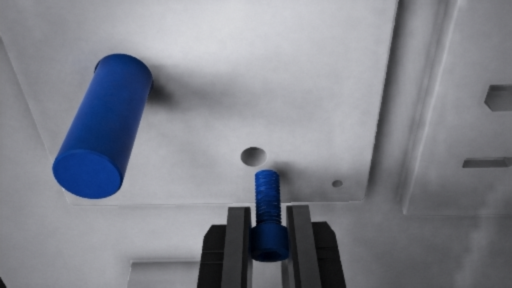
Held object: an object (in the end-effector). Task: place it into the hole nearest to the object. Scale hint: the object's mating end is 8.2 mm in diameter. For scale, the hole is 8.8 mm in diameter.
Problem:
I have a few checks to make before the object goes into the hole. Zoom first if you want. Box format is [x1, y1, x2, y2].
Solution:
[190, 120, 340, 270]
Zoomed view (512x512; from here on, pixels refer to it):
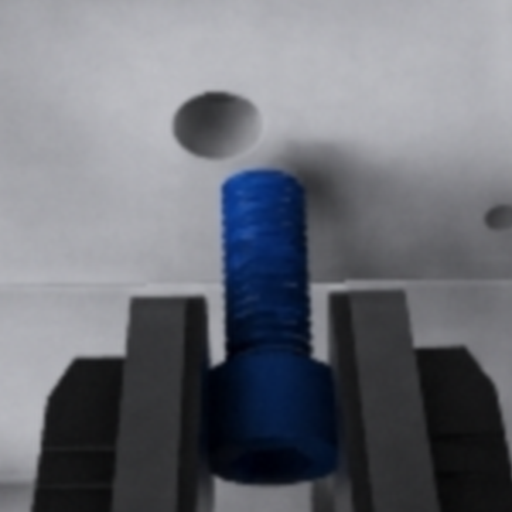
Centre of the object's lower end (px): (263, 188)
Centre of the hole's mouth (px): (218, 127)
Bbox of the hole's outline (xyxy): [174, 93, 263, 160]
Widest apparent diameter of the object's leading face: 85 px
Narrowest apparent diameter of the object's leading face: 42 px
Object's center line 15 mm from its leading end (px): (268, 327)
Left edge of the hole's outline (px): (173, 127)
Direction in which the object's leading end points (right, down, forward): [-0.02, -0.84, 0.55]
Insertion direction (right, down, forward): [0.00, -0.65, 0.76]
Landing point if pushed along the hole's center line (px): (262, 157)
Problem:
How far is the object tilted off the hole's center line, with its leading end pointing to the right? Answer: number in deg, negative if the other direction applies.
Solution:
-1
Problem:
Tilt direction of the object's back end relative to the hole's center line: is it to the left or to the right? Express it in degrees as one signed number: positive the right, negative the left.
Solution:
1
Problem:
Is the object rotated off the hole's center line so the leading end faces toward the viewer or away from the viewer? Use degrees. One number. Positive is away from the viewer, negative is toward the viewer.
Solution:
-16
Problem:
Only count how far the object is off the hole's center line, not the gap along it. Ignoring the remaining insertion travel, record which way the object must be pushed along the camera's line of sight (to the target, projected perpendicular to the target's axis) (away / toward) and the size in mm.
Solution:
Toward, 4.2 mm
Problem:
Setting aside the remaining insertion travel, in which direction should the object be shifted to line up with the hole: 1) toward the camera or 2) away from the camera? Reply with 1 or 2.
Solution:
1
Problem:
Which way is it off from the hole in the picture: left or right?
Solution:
Right
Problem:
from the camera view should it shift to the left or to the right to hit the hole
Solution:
to the left
